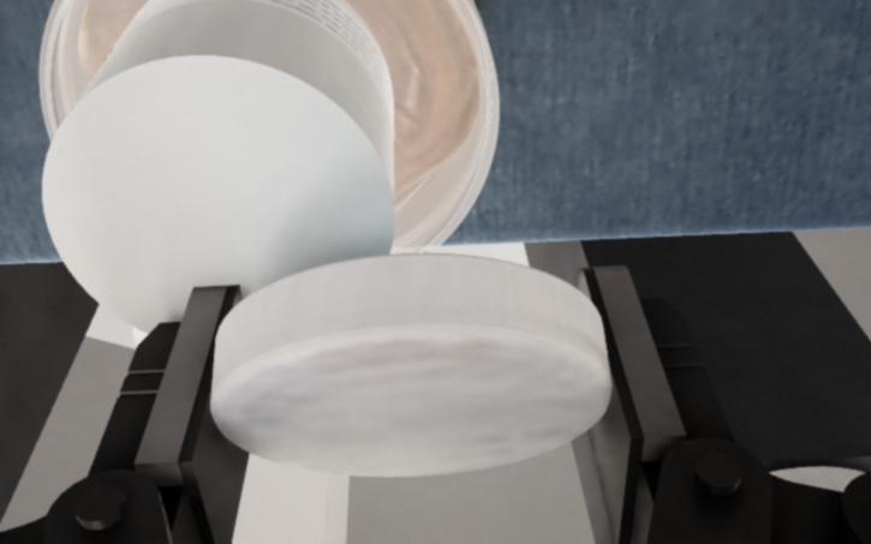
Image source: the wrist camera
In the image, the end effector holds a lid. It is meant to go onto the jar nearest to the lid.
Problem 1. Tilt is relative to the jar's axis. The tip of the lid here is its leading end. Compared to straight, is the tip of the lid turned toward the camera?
Yes
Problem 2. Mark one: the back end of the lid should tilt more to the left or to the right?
left
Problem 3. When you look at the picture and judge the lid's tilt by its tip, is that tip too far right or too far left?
The tip is too far left.
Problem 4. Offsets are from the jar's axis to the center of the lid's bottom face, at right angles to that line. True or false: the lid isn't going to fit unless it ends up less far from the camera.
True
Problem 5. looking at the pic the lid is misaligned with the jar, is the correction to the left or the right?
to the left
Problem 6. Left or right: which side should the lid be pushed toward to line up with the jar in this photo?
left
